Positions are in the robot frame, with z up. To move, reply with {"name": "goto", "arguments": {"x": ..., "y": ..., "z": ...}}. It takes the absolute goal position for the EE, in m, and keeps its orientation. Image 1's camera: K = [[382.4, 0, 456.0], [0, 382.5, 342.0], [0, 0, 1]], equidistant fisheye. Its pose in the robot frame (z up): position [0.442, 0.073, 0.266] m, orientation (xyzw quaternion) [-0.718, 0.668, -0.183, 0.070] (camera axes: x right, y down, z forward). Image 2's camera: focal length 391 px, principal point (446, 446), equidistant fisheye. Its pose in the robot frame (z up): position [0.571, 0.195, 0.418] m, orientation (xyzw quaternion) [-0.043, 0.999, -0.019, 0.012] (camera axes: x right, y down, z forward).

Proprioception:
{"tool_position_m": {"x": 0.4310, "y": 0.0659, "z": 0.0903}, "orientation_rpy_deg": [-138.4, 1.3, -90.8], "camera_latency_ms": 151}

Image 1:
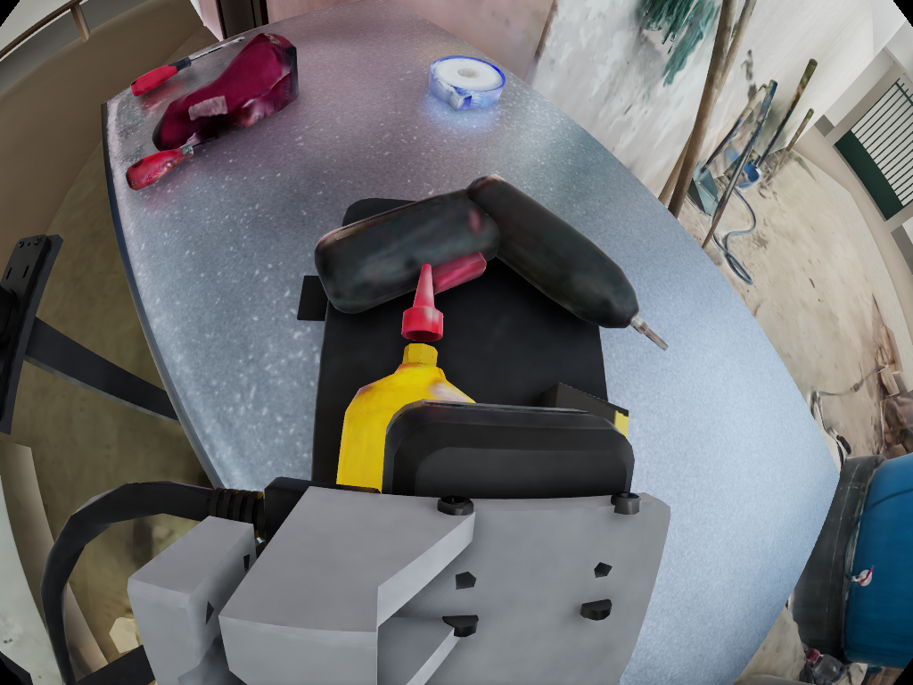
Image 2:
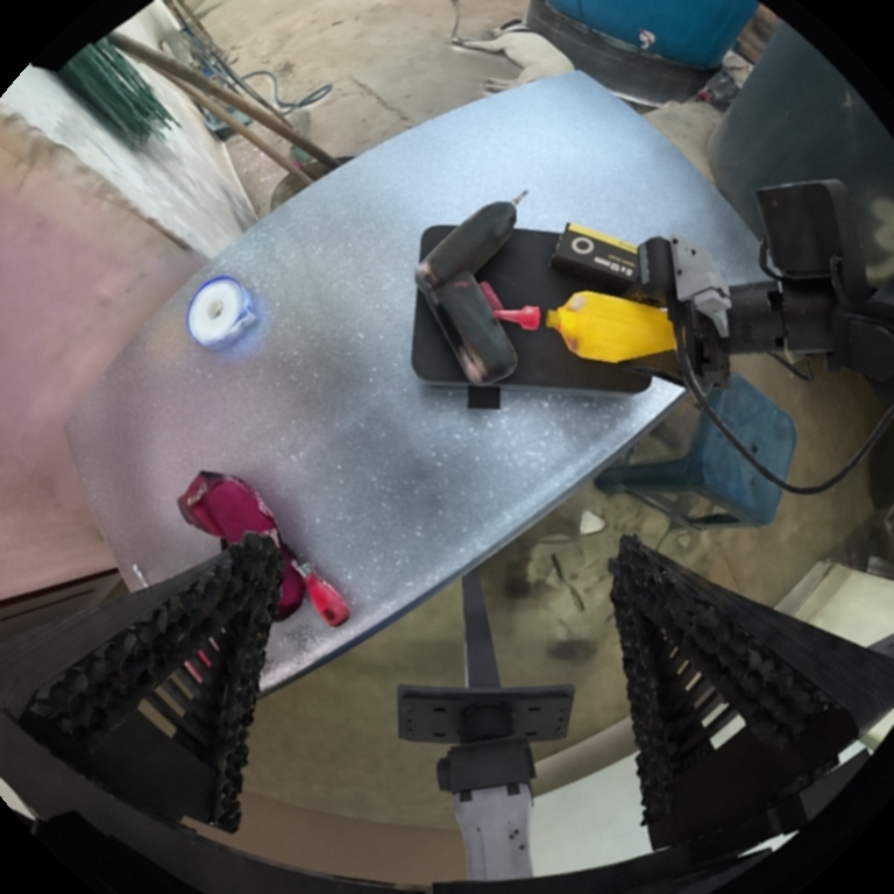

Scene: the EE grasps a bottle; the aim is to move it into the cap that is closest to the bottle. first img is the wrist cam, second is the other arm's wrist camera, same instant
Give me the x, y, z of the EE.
{"x": 0.4310, "y": 0.0659, "z": 0.0903}

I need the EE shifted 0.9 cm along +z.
{"name": "goto", "arguments": {"x": 0.4310, "y": 0.0659, "z": 0.0993}}

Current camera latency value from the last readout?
151 ms
